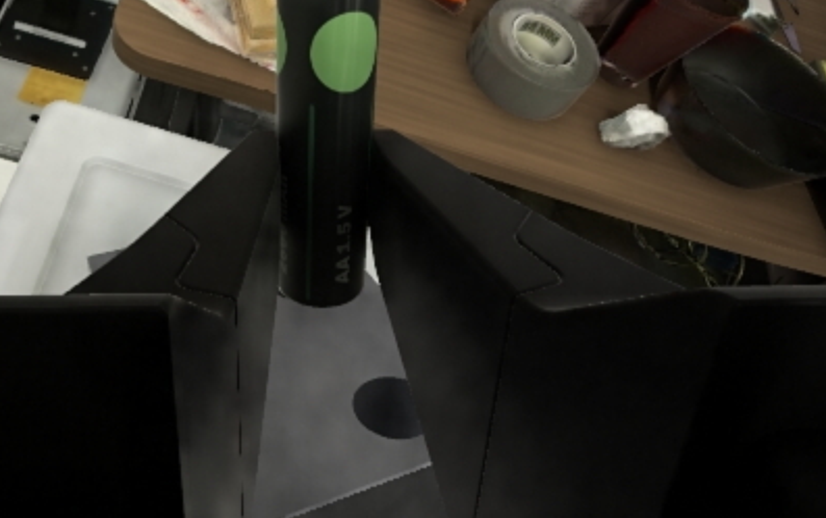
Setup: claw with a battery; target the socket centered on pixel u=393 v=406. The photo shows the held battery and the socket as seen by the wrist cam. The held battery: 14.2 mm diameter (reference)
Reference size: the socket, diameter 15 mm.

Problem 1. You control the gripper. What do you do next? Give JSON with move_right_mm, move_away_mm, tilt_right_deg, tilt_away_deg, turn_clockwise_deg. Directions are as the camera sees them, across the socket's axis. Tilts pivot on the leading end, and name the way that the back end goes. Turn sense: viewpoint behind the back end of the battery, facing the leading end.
{"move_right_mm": 13.5, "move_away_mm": 6.6, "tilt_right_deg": 0, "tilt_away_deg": 0, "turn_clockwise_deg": 0}

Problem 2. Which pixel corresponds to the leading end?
(319, 282)

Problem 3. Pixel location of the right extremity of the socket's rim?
(435, 411)

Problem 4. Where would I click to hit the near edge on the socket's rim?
(394, 439)

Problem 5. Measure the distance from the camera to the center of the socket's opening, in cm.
14.3 cm

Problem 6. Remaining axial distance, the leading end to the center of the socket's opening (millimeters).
30.4 mm

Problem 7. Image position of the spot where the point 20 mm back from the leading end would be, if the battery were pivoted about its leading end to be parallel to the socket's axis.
(322, 172)

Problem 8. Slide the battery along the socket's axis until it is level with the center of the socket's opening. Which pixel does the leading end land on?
(316, 426)
